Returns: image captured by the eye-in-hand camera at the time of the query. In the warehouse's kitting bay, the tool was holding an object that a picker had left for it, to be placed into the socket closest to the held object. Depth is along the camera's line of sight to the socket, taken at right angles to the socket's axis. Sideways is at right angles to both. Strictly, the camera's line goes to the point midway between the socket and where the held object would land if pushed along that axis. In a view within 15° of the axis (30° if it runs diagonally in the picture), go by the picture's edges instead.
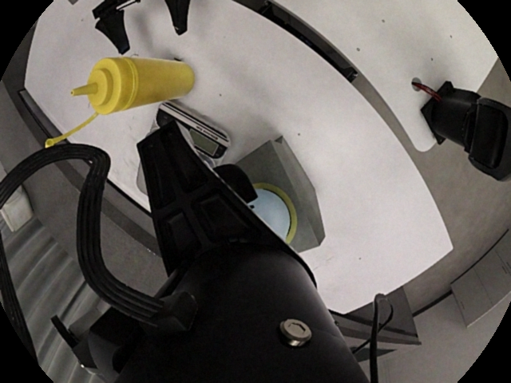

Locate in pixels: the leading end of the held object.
[256, 221]

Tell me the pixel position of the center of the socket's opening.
[262, 219]

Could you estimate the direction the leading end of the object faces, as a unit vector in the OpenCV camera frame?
[0.15, -0.14, 0.98]

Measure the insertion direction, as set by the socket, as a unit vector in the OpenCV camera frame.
[0.51, -0.08, 0.85]

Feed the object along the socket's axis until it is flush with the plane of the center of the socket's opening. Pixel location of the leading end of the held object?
[264, 217]

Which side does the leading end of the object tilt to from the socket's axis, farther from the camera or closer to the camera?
farther

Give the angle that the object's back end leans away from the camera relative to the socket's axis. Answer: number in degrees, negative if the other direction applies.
-19

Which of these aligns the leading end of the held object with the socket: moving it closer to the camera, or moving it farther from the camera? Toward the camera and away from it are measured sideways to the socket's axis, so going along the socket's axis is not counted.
farther

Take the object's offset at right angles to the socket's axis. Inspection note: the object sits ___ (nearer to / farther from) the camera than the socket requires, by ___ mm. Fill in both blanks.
Nearer to, 4 mm

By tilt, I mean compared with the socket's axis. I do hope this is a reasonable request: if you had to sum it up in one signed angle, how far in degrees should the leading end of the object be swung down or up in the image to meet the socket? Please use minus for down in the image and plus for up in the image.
-12°
